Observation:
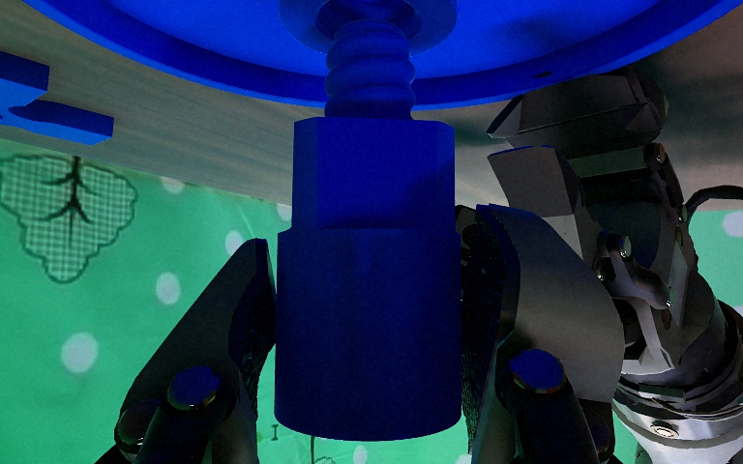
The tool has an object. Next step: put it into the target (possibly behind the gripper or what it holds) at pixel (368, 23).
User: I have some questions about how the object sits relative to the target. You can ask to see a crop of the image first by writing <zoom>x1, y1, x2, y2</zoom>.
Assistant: <zoom>130, 0, 540, 410</zoom>
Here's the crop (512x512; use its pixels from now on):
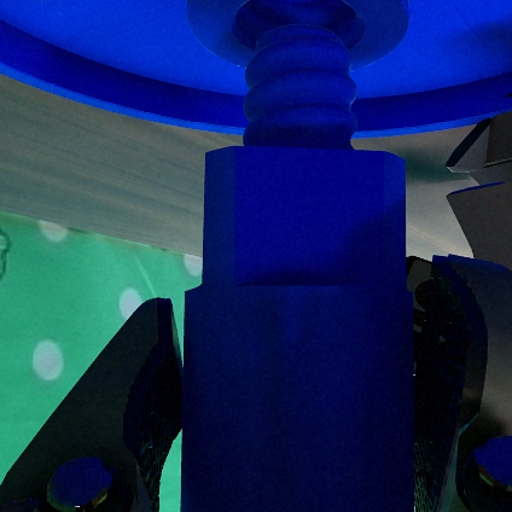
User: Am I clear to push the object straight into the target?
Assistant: Not yet. Swing the object's tail end 2.6 deg towards the camera, pivoting on its leading end. Then guide it straight in.
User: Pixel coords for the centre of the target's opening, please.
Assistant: (298, 29)
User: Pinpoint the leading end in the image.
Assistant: (300, 43)
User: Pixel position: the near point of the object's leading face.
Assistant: (301, 21)
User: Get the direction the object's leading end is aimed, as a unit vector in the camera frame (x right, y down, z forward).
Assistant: [0.01, -1.00, 0.07]
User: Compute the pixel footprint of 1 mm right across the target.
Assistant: 5.1
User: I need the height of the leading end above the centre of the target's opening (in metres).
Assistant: 0.0032 m
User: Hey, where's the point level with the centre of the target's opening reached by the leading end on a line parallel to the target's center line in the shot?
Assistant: (300, 28)
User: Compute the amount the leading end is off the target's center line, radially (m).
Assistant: 0.0007 m
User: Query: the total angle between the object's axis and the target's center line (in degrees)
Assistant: 2.9 deg
